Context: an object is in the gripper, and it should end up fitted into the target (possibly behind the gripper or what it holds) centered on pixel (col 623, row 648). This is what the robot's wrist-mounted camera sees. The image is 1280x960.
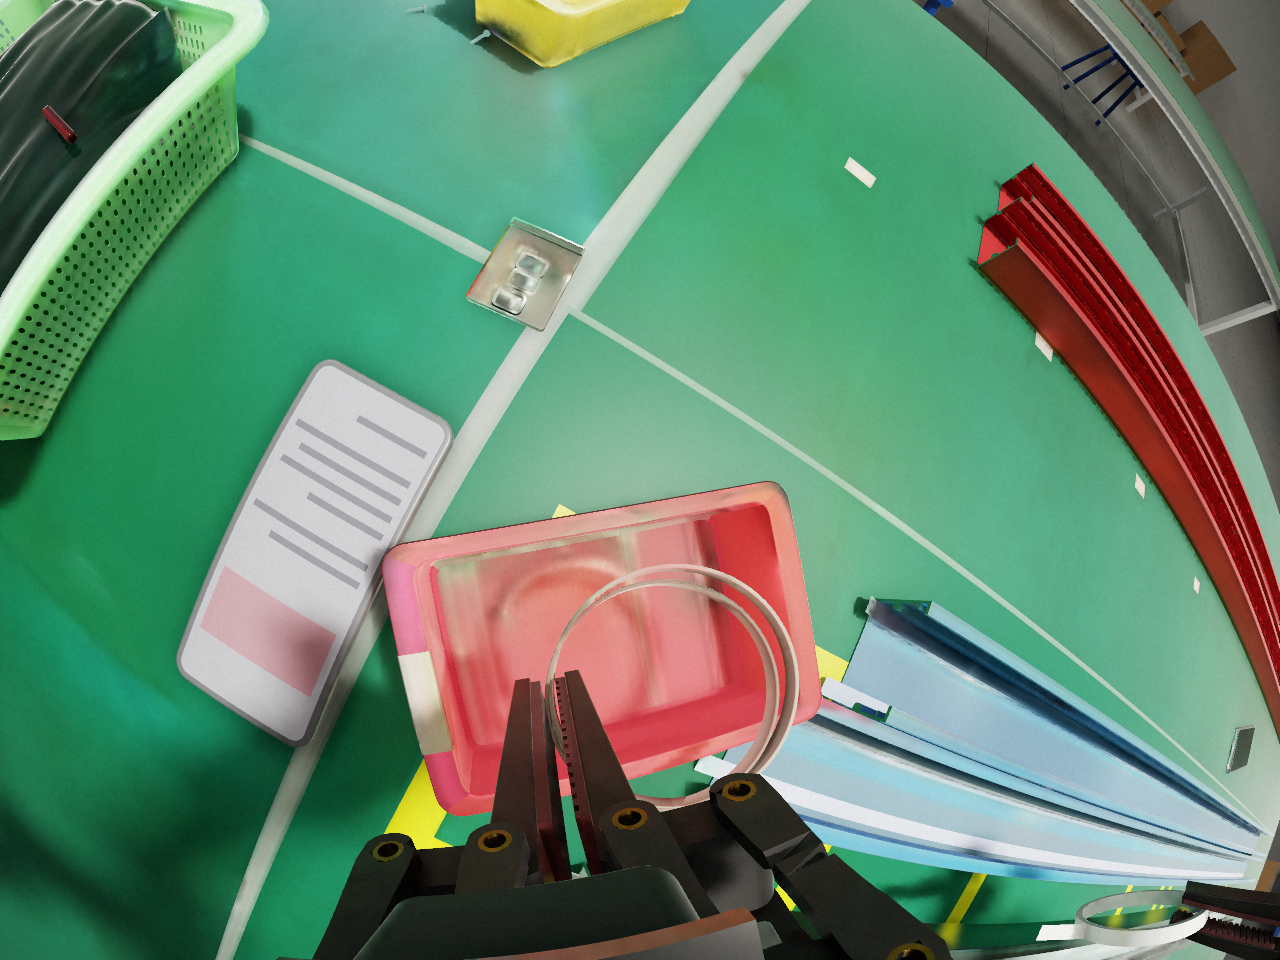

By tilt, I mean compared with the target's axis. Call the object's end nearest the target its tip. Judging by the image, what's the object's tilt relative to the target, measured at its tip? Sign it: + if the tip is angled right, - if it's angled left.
8.7°
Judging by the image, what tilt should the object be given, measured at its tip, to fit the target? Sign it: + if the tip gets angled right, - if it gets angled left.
-8.7°
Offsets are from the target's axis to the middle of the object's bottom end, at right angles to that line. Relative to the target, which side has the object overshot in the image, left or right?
Right
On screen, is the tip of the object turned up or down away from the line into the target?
down
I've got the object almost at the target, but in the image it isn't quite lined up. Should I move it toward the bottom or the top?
top
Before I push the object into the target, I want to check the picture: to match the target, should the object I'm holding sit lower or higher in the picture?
higher
